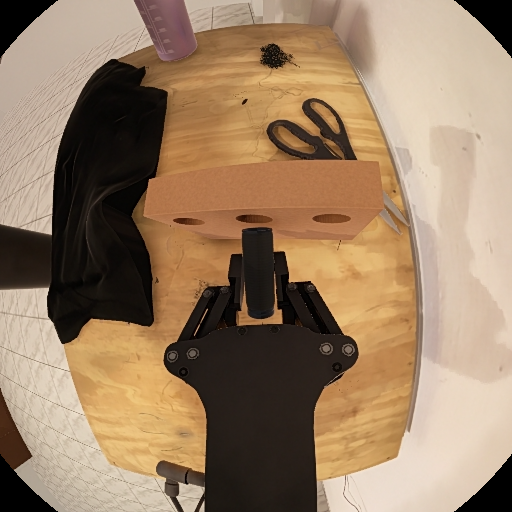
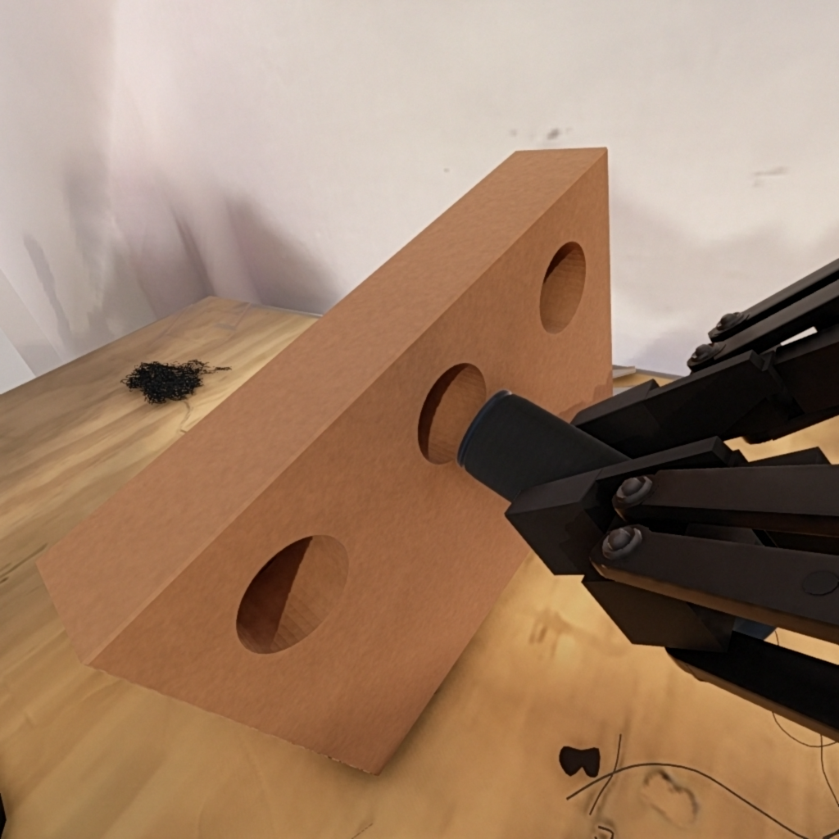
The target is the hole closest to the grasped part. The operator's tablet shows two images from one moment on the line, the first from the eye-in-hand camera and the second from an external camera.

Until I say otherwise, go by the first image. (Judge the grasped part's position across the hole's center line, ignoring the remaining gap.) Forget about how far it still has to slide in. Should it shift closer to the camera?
Yes

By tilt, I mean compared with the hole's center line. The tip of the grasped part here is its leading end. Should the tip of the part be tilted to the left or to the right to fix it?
The tip should be tilted to the right.

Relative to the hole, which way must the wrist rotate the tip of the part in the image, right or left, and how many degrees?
Right, 5 degrees

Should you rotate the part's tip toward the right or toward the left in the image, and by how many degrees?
Toward the right, 5°

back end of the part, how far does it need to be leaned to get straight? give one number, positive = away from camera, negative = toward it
-18°

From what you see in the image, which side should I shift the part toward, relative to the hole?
The left

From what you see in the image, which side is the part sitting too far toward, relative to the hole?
The right

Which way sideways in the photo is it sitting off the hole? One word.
right
